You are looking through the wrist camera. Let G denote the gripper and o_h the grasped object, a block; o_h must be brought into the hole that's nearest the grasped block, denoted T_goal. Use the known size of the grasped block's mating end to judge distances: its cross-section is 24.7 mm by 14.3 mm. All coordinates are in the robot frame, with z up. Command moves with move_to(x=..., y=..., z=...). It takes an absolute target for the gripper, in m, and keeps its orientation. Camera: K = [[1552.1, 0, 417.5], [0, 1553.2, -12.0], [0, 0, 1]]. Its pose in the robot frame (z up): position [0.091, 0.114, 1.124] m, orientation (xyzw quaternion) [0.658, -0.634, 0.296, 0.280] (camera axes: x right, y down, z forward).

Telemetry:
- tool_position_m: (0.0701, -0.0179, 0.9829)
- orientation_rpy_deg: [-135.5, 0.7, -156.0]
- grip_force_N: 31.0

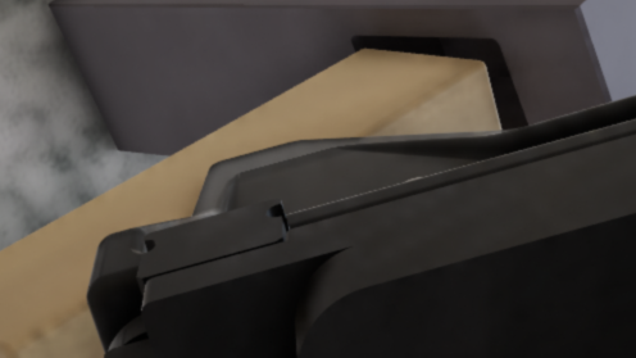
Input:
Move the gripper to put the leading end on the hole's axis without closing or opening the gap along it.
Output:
move_to(x=0.0695, y=-0.0183, z=0.9810)
